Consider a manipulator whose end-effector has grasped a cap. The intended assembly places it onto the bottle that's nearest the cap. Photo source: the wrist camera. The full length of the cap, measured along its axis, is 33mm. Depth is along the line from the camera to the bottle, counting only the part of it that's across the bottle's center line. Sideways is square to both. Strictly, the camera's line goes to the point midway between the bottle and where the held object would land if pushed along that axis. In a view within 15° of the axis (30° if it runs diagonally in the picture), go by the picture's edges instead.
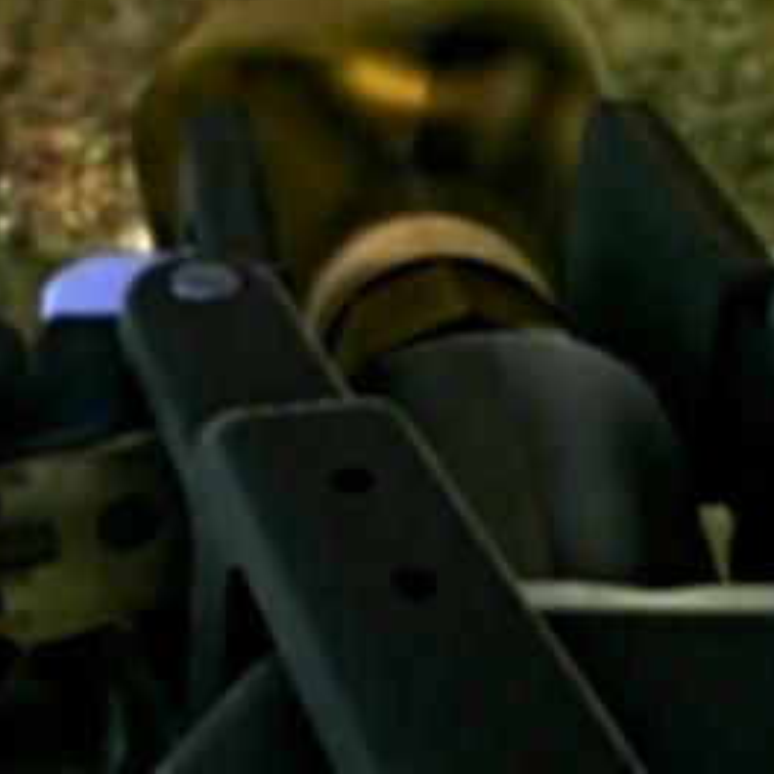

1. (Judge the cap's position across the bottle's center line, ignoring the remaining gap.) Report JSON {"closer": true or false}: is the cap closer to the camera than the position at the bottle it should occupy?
{"closer": true}
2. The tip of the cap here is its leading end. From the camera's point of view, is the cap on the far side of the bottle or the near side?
The near side
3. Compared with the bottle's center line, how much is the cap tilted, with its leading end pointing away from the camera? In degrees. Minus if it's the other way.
-35
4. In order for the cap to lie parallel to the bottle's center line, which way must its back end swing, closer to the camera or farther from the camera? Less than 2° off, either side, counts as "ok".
closer
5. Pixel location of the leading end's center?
(474, 450)
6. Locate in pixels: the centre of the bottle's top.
(475, 455)
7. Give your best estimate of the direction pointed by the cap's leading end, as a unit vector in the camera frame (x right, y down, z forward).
[0.01, -0.63, 0.77]
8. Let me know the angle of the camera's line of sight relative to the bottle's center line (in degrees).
18
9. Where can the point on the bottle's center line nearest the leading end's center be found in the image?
(490, 494)
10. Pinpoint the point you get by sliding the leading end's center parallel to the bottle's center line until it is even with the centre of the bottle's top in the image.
(461, 415)
